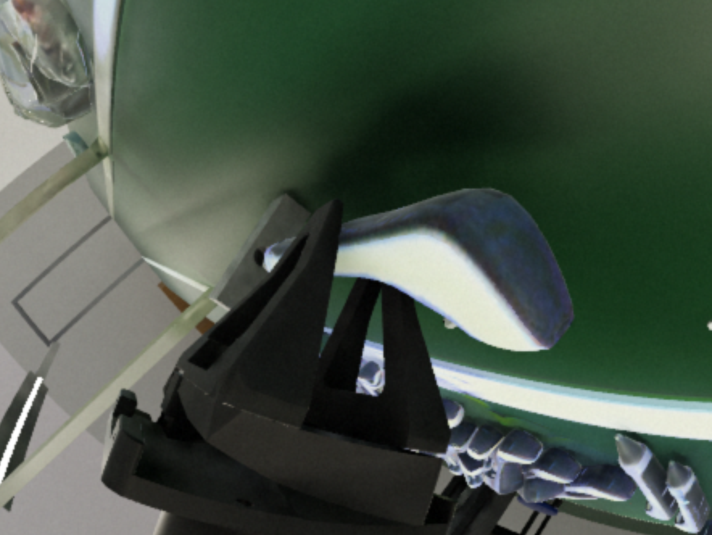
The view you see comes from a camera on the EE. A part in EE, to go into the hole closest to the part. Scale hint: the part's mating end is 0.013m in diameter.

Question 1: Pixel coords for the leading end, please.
(265, 264)
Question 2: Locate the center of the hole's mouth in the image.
(263, 256)
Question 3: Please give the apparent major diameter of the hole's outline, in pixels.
21 px
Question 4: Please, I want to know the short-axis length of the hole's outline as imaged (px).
20 px
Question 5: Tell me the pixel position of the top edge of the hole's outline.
(262, 245)
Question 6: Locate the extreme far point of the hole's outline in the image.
(273, 255)
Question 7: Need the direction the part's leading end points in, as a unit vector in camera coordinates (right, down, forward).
[-0.43, 0.20, 0.88]
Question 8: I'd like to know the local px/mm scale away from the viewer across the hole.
1.4
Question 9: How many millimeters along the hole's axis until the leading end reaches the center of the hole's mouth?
Can't tell exactly from this far: roughly 15 to 42 mm. A closer look would settle it.
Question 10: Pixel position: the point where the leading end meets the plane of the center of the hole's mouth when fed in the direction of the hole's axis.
(255, 265)
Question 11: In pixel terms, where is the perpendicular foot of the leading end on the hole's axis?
(274, 254)
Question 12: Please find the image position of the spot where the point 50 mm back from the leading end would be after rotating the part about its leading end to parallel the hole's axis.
(297, 261)
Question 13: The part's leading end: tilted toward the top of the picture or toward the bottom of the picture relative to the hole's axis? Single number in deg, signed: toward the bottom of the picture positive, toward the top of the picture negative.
0.7
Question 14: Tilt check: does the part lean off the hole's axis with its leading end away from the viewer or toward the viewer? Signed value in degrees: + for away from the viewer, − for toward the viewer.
2.0
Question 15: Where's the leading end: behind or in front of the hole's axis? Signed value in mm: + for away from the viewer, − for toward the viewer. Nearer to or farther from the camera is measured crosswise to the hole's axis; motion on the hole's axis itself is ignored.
-6.9
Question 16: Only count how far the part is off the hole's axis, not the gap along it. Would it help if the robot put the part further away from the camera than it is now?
Yes
